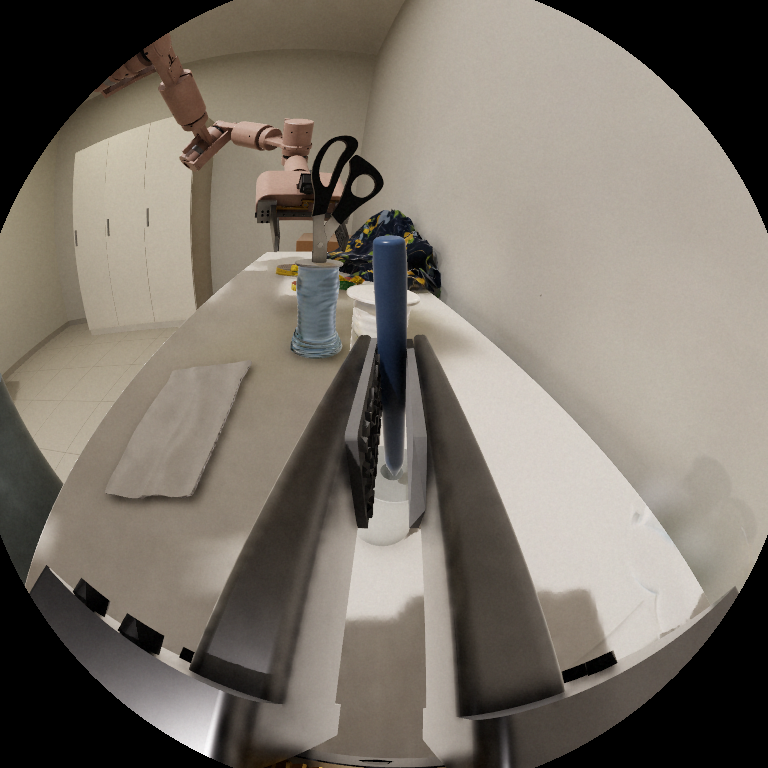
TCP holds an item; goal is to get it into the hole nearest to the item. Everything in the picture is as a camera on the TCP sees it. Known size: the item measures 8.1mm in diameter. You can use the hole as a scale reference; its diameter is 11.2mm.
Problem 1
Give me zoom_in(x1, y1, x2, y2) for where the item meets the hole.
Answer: zoom_in(330, 420, 470, 560)
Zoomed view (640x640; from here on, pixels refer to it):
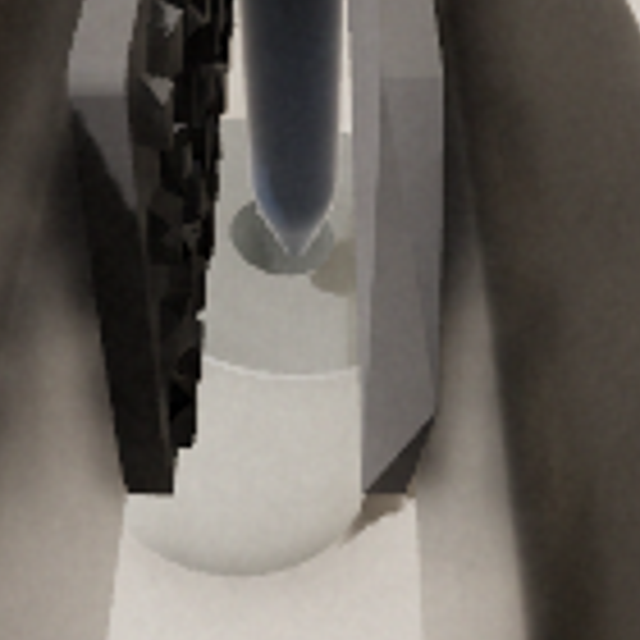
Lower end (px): (295, 254)
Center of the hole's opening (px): (282, 235)
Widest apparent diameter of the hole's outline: 105 px
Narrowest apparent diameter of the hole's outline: 78 px
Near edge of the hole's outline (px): (273, 274)
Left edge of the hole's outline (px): (231, 223)
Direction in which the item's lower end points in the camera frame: [0.04, 0.75, 0.66]
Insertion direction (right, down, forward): [-0.12, 0.84, 0.53]
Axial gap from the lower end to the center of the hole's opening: 7.3 mm
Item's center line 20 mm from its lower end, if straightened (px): (328, 114)
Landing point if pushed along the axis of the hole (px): (285, 297)

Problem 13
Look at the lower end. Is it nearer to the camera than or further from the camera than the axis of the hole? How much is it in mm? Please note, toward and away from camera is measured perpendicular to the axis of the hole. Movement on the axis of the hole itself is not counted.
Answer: 8.3 mm nearer

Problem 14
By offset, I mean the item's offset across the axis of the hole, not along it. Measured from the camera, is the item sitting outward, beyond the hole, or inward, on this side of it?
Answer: Inward

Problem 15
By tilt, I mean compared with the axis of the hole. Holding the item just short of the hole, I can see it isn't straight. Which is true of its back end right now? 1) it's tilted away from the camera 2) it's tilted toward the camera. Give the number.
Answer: 2

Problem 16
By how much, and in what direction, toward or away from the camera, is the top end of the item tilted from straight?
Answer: 10° toward the camera

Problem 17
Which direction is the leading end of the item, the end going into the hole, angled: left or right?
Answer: right

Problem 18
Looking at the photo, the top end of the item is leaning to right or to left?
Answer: left
